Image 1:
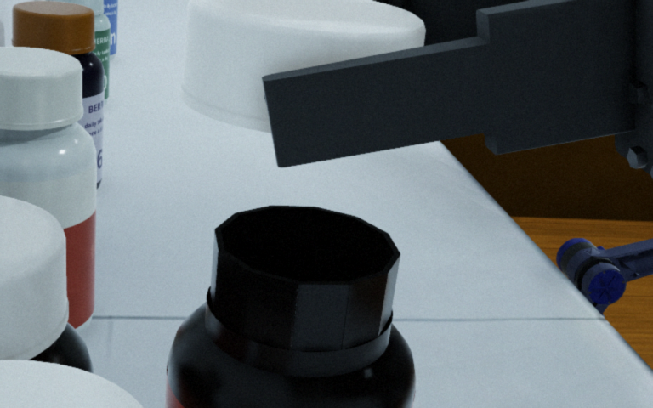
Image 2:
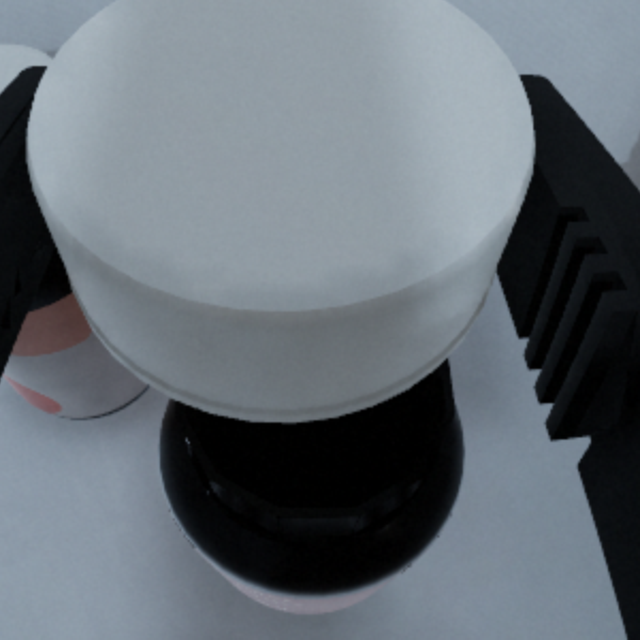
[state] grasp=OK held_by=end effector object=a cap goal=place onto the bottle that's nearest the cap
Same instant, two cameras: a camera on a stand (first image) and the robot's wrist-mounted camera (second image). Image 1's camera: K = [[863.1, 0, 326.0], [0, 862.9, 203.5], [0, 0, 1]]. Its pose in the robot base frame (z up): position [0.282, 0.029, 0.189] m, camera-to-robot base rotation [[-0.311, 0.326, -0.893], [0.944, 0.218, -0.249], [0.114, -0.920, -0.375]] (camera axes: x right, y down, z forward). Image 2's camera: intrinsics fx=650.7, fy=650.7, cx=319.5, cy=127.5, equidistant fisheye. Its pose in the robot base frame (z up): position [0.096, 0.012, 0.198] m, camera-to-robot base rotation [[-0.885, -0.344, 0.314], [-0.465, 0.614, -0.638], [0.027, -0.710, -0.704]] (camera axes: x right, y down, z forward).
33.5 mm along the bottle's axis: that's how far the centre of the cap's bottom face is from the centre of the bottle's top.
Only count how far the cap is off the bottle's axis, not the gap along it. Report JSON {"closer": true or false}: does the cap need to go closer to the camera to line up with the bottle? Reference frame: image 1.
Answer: {"closer": false}
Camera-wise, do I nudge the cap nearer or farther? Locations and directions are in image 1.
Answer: farther
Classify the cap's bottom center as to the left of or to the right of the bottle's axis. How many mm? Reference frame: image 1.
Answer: left, 5.1 mm
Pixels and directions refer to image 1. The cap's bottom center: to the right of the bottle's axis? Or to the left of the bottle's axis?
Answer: left
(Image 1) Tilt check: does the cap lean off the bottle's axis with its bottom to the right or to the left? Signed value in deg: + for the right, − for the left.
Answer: 0
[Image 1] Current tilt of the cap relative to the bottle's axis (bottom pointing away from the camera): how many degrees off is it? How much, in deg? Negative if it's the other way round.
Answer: -1
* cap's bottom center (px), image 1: (299, 101)
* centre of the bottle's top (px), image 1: (307, 241)
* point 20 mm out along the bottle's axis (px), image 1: (317, 157)
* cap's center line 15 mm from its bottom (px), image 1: (306, 28)
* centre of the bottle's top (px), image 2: (315, 384)
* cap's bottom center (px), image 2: (281, 215)
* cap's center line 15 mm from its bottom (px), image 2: (280, 116)
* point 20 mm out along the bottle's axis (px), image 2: (319, 321)
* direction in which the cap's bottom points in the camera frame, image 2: [-0.04, 0.71, 0.70]
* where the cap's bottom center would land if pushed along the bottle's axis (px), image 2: (285, 348)
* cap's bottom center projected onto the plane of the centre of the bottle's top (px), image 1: (283, 249)
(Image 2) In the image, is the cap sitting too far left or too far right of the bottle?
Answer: Left
